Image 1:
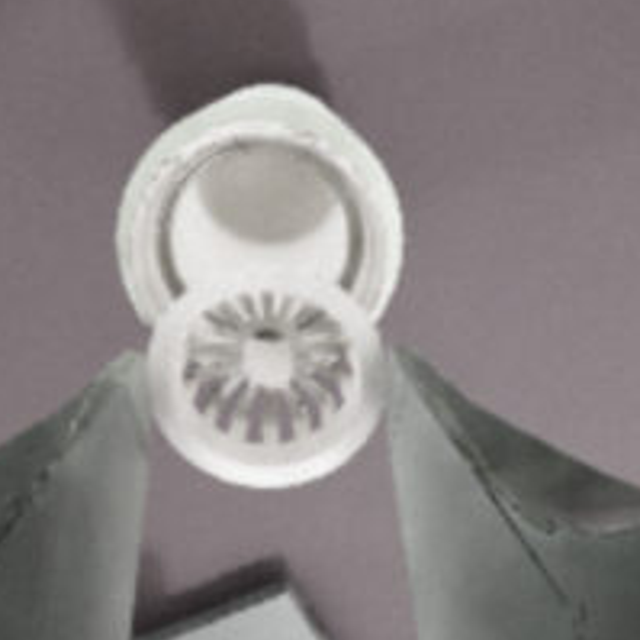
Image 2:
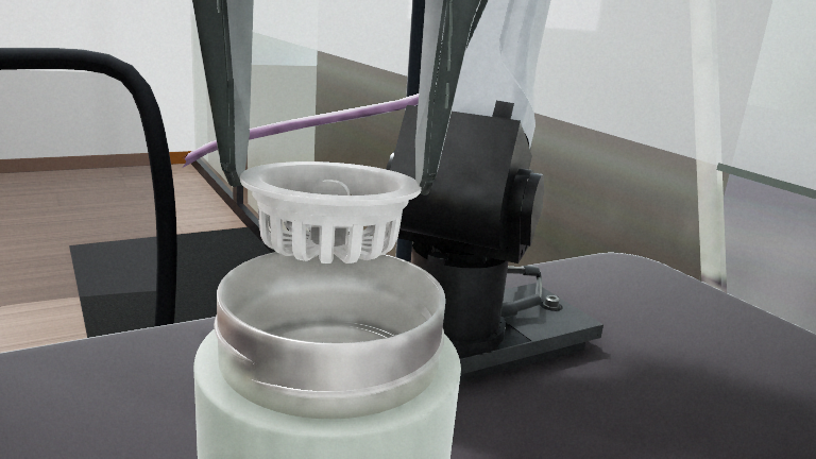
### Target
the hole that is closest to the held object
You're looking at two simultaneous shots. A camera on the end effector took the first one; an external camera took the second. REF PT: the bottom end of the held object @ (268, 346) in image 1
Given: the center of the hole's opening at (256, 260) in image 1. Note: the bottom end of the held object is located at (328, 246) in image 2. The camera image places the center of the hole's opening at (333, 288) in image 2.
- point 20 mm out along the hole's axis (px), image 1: (253, 286)
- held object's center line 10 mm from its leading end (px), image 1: (267, 366)
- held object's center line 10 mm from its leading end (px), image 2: (330, 207)
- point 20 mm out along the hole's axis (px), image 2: (337, 202)
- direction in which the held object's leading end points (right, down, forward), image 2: [-0.08, 0.96, 0.27]
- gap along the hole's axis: 3 mm
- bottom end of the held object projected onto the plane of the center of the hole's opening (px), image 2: (328, 260)
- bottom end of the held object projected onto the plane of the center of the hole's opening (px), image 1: (268, 340)

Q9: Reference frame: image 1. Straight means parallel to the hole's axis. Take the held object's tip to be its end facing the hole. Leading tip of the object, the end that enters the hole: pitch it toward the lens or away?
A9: Away

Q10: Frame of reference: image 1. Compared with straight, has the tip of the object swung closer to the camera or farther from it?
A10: closer

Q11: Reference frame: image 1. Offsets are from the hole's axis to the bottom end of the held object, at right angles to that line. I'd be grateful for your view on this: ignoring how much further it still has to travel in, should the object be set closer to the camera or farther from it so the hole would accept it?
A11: closer

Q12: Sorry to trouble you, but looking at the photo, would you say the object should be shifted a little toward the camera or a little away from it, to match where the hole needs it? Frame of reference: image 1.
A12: toward

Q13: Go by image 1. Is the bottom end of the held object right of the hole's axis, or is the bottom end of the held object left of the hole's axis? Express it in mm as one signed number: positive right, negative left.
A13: 4

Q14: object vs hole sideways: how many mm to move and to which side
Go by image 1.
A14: 4 mm, left

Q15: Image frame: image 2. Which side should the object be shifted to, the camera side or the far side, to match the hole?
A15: The camera side, 16 mm.

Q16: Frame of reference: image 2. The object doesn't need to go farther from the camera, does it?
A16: No, it doesn't.

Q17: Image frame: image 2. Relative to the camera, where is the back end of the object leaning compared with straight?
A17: Away from the camera
